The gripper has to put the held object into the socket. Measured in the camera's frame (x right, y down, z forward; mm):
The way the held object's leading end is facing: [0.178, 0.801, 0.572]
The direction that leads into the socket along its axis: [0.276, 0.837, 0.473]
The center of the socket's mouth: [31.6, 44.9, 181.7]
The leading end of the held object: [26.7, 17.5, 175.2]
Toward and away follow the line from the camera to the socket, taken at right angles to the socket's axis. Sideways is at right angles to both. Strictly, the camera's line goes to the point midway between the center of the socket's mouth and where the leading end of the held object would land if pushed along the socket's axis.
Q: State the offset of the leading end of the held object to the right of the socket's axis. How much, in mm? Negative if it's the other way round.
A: +2.9
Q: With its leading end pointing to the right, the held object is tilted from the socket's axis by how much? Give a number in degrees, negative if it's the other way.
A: -6
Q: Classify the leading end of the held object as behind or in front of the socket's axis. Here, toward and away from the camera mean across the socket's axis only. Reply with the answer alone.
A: behind
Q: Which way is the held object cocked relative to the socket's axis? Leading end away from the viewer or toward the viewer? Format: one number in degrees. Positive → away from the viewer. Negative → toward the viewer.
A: +6
